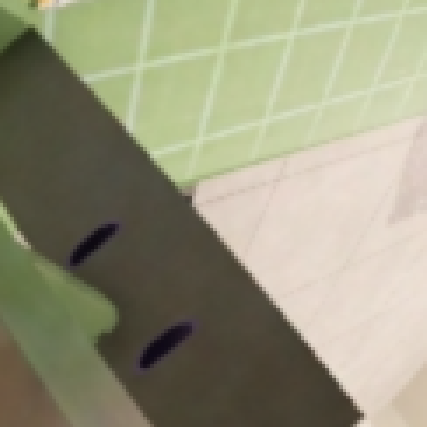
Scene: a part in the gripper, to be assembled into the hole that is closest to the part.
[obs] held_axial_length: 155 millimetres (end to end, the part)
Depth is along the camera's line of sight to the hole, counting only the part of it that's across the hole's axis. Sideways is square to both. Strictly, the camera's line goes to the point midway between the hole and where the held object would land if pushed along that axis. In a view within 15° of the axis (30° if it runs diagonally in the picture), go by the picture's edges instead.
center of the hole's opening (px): (164,343)
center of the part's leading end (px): (101,333)
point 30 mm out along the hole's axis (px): (113,310)
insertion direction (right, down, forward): [0.48, 0.35, 0.80]
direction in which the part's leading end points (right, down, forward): [0.51, 0.39, 0.77]
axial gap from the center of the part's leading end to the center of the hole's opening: 15.8 mm
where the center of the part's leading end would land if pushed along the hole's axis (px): (129,349)
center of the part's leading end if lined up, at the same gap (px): (139,327)
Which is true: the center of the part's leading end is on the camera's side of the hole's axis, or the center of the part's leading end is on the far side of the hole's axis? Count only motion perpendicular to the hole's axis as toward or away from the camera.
far side
